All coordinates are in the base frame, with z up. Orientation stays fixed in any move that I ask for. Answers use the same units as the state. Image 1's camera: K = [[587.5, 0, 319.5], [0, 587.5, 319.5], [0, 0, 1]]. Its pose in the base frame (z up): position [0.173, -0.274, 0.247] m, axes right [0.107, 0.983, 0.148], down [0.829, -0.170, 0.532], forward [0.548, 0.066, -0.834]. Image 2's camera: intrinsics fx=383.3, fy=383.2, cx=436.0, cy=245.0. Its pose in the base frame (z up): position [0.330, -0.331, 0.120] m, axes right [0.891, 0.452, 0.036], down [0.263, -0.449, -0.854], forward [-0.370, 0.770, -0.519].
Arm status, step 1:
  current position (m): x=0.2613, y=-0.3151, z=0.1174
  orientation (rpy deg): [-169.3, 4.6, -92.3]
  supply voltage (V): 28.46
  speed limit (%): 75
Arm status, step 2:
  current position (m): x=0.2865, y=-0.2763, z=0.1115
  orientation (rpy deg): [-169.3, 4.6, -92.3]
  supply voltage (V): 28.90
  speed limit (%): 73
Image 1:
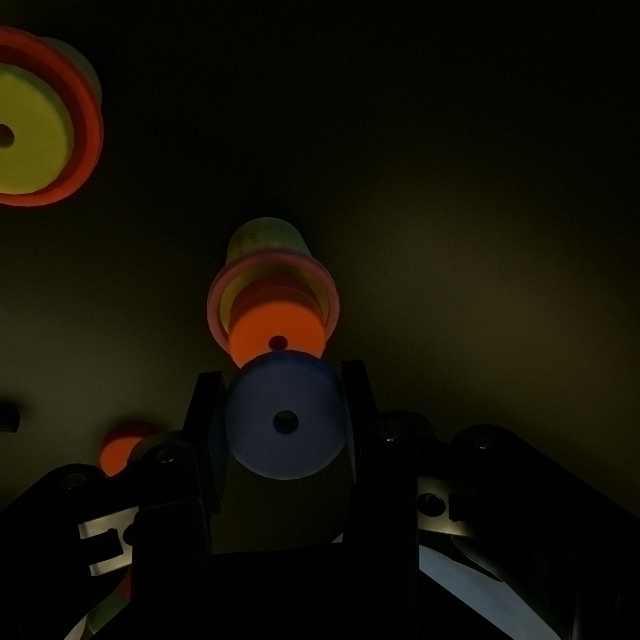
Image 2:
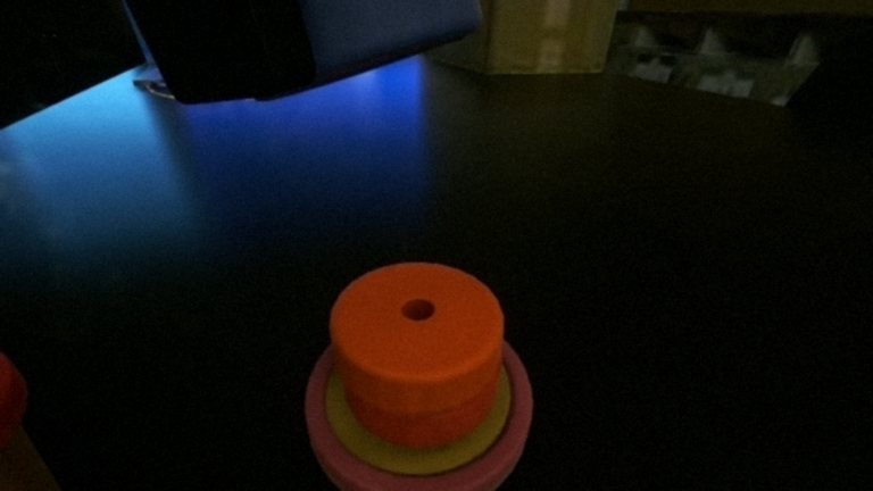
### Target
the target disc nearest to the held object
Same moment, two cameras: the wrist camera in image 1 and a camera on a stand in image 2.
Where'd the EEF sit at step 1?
x=0.2613, y=-0.3151, z=0.1174
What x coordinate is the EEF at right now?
0.2865 m
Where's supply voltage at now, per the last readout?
28.90 V
